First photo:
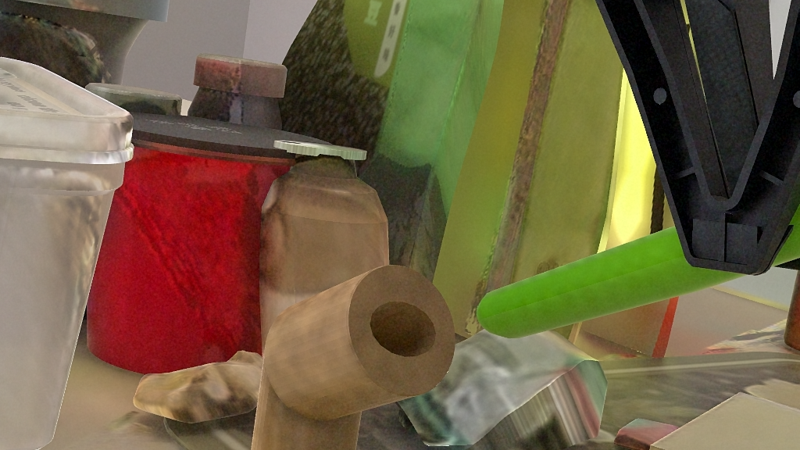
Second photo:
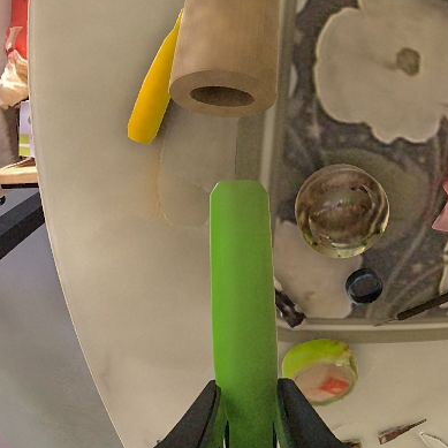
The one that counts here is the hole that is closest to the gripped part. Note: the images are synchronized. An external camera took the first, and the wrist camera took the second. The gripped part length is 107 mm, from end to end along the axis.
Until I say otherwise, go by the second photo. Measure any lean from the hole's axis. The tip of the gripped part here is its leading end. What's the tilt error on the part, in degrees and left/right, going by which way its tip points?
6° left
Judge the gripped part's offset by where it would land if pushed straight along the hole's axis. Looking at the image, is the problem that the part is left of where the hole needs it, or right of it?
It's right of it.
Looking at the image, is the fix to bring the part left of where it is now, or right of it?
The fix is to bring it left.
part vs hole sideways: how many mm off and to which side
7 mm, right
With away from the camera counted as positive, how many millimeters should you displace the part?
-2 mm
